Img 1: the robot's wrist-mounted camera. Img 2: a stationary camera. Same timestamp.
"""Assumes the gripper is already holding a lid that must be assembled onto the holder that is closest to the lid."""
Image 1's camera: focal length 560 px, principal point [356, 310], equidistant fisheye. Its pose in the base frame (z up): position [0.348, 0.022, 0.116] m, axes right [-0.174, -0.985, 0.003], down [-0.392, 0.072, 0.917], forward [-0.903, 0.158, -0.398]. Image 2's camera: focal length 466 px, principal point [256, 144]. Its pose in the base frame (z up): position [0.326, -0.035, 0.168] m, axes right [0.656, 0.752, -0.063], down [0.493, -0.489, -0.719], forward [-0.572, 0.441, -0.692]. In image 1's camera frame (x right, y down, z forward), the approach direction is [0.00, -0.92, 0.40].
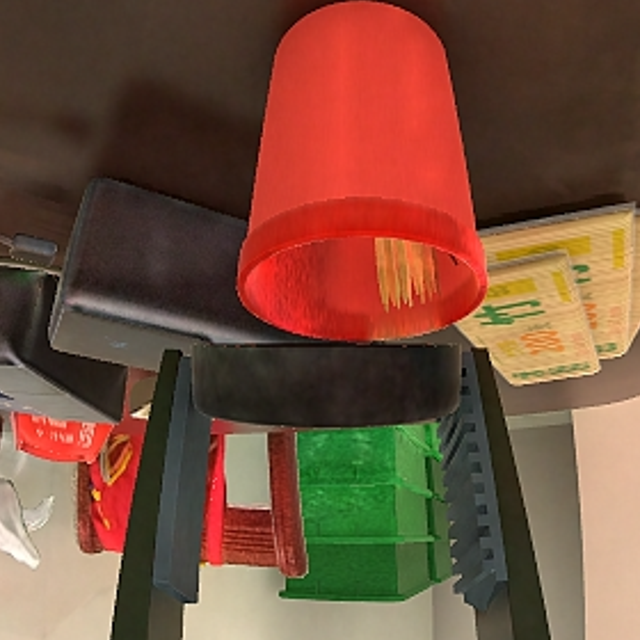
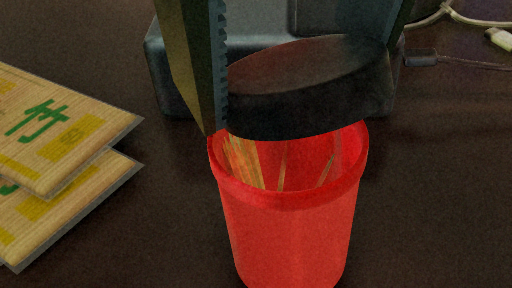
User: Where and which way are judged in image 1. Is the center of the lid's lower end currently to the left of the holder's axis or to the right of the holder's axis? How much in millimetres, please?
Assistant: left, 7 mm
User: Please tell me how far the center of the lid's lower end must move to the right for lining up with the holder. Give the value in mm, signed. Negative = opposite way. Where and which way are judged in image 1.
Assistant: 7
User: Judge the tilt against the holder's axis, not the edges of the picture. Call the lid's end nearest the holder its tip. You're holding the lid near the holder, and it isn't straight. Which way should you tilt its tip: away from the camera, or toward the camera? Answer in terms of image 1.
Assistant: away
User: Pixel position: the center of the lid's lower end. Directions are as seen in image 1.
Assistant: [326, 344]
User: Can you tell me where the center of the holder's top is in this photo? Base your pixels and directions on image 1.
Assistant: [362, 298]
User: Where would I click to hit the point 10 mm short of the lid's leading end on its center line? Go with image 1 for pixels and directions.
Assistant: [326, 396]
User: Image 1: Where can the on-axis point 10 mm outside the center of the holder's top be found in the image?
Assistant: [363, 345]
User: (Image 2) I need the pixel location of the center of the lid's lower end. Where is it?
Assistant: [304, 100]
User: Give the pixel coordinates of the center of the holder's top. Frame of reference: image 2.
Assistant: [286, 133]
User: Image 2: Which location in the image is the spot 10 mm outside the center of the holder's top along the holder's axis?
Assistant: [286, 109]
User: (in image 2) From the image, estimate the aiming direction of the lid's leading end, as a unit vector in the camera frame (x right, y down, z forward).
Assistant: [0.24, 0.88, 0.42]
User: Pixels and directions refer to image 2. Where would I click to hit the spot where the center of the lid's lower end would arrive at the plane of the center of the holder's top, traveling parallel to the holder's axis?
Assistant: [304, 124]
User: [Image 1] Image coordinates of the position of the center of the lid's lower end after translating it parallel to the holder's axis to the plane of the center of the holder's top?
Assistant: [327, 299]
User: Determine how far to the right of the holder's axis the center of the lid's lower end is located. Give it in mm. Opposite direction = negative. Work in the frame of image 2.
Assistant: 6
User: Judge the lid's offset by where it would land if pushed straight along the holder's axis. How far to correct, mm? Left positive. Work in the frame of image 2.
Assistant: 6 mm
